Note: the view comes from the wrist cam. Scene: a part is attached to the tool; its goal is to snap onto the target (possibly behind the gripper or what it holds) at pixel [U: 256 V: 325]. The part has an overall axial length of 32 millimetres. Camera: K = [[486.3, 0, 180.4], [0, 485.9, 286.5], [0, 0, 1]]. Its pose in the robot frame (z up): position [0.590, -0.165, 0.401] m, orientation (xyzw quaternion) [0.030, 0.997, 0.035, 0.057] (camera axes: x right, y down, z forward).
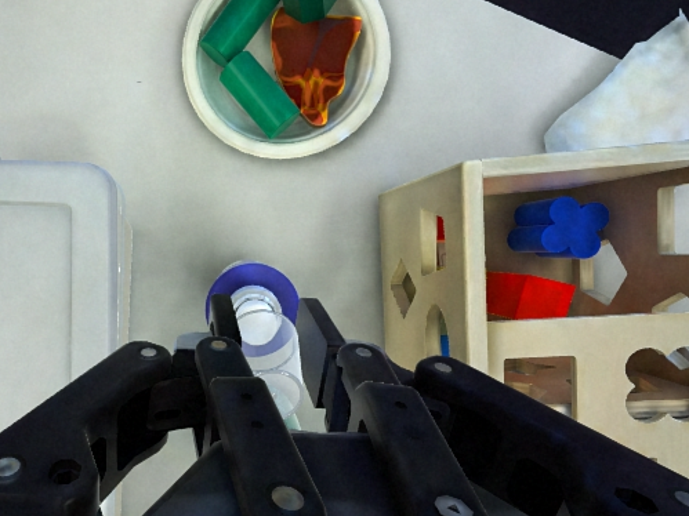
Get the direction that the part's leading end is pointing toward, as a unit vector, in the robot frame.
[0.04, -0.35, -0.93]
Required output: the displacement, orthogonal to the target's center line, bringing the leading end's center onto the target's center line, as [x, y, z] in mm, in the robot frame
[0.0, -0.5, 0.0]
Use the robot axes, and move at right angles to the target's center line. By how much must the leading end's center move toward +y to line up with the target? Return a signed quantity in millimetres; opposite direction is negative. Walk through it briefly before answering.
Move to the right ≈ 0.0 mm, along [-1.00, 0.06, 0.00]
Move toward the bottom of the picture ≈ -0.5 mm, along [0.06, 1.00, 0.00]
y: 0.0 × 0.06 + -0.5 × 1.0 = -0.5 mm
Answer: -0.5
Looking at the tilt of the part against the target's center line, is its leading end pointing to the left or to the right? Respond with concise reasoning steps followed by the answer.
Leading end at (260, 341)
30 mm back along its center line: (271, 393)
If it were straight, that would be at (266, 360)
The difference has a component of 6.5 px to the right
At about 3.44 px/mm, that's 6.5 / 3.44 = 1.9 mm
Its rear end leans asin(1.9 / 30) = 4° that way, so its leading end points to the left
Answer: Left
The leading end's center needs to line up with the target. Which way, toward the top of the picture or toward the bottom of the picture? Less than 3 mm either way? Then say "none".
none
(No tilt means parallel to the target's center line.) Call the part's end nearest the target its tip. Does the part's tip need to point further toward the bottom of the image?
Yes
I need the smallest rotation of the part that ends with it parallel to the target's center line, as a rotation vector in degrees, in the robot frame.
[21, 2, 0]
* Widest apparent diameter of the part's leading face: 74 px
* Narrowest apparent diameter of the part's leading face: 63 px
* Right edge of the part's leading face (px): (297, 340)
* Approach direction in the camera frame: [0.11, -0.07, 0.99]
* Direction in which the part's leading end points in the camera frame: [0.04, -0.42, 0.91]
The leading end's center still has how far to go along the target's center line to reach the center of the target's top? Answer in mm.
Unclear when looking along the axis: roughly 21 to 43 mm. A look from the side would settle it.
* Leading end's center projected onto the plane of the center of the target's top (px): (256, 326)
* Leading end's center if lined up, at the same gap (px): (260, 340)
